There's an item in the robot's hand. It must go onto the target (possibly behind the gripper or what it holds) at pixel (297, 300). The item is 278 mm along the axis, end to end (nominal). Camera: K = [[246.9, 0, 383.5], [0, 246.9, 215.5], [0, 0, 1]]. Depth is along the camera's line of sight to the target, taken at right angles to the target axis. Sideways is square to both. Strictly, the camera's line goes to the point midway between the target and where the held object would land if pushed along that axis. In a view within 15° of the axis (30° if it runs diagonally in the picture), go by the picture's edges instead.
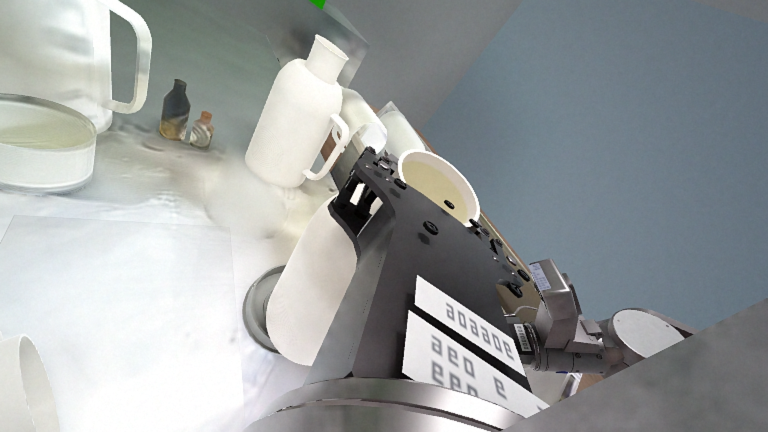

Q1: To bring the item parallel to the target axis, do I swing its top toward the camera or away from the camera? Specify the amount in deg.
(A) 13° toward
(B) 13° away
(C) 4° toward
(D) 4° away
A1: B
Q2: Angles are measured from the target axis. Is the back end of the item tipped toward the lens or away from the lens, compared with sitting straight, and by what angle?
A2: Toward the lens, 13°
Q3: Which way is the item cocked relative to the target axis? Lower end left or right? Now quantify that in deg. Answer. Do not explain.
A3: Right, 1°
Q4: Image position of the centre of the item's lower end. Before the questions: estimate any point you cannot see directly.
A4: (317, 311)
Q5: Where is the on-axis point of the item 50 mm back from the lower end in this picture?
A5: (328, 300)
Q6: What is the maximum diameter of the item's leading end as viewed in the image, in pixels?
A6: 99 px
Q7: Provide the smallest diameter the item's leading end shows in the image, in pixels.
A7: 93 px
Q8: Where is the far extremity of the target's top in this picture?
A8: (322, 275)
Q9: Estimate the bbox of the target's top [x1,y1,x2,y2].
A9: [249, 263, 336, 346]
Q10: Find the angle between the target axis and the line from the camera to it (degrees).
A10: 33°
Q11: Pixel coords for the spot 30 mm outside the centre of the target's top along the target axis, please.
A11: (305, 290)
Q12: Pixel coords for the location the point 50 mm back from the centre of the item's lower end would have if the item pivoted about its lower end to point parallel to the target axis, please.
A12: (333, 294)
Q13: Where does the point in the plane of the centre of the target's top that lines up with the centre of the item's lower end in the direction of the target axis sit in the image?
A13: (312, 316)
